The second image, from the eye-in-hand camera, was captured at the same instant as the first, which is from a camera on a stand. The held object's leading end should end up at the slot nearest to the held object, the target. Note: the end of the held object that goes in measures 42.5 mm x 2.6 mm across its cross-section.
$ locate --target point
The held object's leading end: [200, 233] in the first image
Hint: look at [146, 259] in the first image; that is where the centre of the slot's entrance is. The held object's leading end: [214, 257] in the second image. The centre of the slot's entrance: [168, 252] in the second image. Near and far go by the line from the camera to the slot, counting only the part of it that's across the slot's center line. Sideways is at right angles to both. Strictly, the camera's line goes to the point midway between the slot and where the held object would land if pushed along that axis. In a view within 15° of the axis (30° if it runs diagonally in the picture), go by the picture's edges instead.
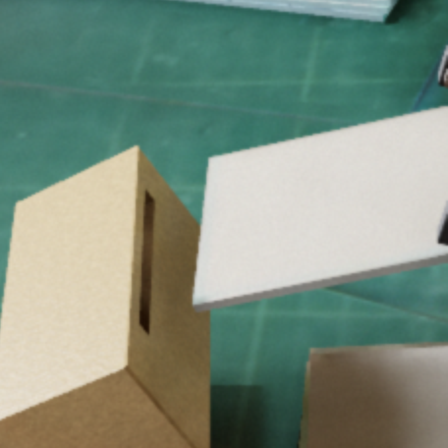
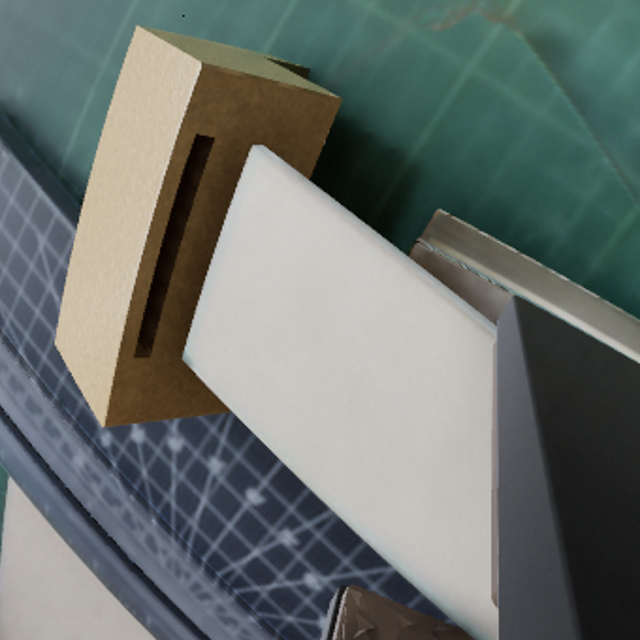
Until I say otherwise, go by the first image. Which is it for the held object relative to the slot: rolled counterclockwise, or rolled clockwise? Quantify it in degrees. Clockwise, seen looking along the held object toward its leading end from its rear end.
counterclockwise, 5 degrees

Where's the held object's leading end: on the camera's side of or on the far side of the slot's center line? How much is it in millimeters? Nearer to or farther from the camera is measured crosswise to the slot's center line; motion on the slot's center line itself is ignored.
far side, 5.2 mm

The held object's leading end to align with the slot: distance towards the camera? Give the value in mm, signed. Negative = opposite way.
+5.2

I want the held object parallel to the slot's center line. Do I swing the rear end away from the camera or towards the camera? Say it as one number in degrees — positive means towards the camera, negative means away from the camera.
+2

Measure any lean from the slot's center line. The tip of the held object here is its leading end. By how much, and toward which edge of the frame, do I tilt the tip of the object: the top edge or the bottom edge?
12° toward the bottom edge

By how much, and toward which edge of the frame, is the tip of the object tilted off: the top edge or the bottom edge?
12° toward the top edge

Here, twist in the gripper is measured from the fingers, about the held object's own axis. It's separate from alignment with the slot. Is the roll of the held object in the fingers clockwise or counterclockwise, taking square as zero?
counterclockwise
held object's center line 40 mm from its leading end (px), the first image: [389, 193]
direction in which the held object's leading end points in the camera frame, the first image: [-0.86, 0.22, 0.46]
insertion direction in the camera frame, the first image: [-0.78, 0.41, 0.47]
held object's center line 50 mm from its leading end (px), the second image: [427, 448]
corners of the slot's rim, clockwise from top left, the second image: [195, 133], [215, 137], [150, 357], [132, 358]
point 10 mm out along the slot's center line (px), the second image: [191, 278]
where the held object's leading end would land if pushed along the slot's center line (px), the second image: [187, 230]
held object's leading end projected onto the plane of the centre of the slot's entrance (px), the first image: [154, 253]
